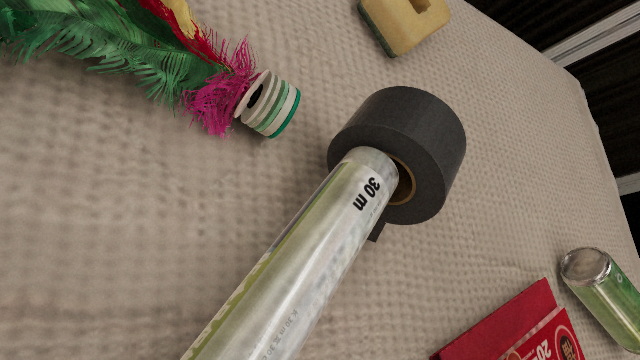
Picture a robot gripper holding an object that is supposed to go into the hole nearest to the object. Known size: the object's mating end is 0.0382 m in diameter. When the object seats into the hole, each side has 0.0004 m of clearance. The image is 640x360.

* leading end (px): (371, 169)
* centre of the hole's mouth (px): (382, 178)
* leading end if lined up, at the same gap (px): (381, 180)
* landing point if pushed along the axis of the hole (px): (372, 168)
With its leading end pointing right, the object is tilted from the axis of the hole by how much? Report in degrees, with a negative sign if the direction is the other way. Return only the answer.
+1
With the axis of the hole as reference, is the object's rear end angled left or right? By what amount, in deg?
left, 1°
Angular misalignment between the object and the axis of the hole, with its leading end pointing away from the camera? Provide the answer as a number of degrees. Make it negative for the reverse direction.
+1
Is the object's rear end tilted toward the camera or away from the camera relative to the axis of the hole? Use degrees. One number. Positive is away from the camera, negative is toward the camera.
-1
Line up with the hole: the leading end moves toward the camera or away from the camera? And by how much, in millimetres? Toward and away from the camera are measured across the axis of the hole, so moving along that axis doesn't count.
away, 3 mm
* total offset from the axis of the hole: 9 mm
